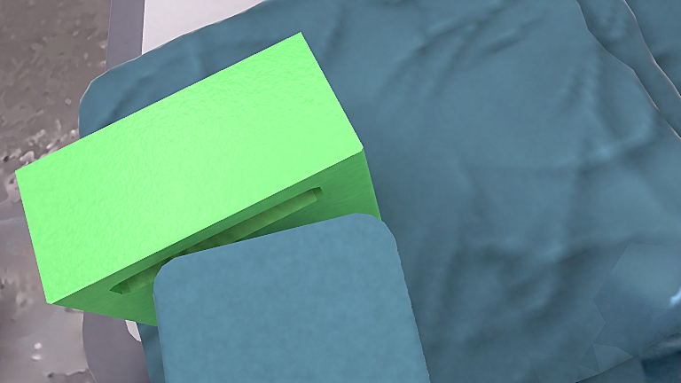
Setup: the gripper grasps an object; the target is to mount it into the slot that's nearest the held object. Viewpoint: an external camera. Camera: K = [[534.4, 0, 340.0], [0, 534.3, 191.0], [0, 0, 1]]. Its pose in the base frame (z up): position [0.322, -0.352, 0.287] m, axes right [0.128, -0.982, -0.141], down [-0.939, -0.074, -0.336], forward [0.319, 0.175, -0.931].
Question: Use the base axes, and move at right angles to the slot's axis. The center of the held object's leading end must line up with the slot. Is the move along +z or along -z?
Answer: -z

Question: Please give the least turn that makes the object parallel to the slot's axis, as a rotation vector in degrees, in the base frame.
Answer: [-4, 7, 13]

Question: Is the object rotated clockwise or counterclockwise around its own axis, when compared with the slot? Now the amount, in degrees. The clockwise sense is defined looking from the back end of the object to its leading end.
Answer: 3° counterclockwise

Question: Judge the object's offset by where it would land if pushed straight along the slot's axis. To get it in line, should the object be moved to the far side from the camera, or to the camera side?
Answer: To the far side from the camera, 12.8 mm.

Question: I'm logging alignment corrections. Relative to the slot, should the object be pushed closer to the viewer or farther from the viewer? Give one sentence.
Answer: It should be pushed farther from the viewer.

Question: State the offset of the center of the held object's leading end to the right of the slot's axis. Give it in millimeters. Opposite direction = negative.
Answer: 11.2

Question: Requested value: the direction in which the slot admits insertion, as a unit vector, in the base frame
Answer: [0.84, 0.54, 0.00]

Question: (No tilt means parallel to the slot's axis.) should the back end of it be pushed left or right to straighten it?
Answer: right

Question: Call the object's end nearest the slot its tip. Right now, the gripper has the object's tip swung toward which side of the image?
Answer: Right

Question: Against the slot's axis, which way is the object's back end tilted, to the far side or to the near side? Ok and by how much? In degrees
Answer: 10° to the far side

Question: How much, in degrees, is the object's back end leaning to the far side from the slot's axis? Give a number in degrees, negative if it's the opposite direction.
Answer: 10
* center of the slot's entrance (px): (219,241)
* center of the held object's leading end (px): (267,237)
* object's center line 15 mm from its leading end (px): (279,300)
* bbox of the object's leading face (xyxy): [164, 209, 373, 263]
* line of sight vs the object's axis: 80°
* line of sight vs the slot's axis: 68°
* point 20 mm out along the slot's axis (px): (246,311)
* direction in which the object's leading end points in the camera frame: [-0.22, -0.95, 0.23]
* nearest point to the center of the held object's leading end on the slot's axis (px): (230,271)
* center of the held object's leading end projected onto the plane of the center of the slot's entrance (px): (254,205)
